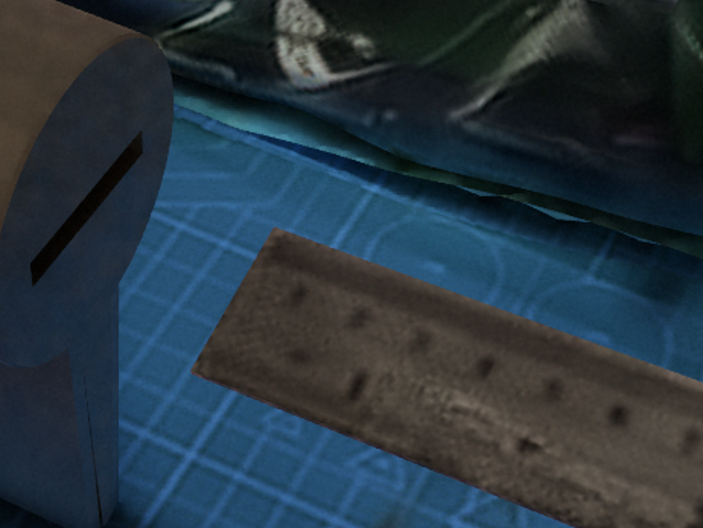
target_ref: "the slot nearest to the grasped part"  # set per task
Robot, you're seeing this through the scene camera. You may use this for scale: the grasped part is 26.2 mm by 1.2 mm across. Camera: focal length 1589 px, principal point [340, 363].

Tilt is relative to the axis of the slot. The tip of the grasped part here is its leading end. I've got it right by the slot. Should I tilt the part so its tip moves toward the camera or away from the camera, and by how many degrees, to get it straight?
Tip toward the camera, 5°
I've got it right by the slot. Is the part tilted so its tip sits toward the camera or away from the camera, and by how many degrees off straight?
Tip away from the camera, 5°
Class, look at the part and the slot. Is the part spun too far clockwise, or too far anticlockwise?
anticlockwise
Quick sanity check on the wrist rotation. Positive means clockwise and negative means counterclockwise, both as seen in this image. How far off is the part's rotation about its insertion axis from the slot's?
-14°
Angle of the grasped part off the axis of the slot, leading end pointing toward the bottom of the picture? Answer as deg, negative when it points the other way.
2
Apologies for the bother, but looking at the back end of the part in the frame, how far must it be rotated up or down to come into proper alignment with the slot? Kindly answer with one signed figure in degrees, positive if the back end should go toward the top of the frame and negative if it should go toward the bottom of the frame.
-2°
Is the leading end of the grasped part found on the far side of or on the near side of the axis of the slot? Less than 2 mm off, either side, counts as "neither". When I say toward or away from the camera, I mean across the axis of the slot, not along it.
far side
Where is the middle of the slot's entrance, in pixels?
[89, 205]
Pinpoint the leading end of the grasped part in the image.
[233, 299]
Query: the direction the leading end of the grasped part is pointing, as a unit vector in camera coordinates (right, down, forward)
[-0.89, -0.34, 0.29]
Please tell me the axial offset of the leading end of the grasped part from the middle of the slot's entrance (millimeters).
20.2
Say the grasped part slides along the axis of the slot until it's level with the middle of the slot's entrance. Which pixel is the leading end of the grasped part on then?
[112, 248]
